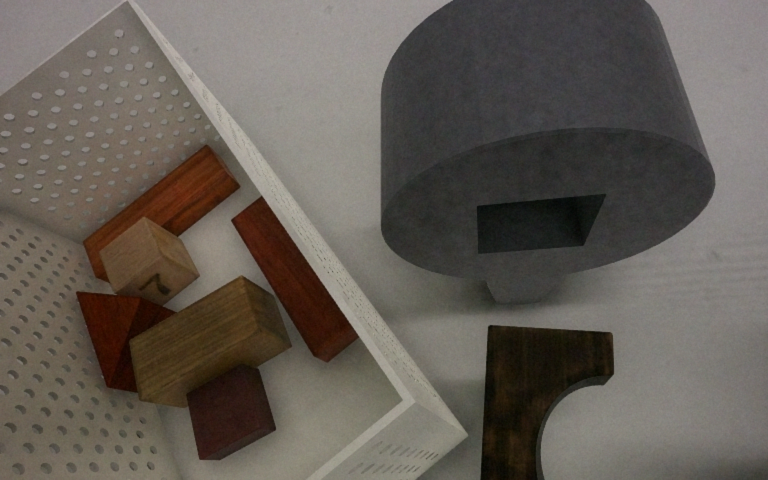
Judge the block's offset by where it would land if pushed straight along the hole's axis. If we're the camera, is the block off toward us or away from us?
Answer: away from us
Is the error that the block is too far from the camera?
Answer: Yes
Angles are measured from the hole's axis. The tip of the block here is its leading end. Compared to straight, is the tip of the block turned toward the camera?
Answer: Yes
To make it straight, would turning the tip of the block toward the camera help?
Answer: No
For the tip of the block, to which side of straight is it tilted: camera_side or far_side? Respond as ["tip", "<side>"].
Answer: ["tip", "camera_side"]
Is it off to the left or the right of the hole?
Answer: left
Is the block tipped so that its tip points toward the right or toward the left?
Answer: Its tip points toward the right.
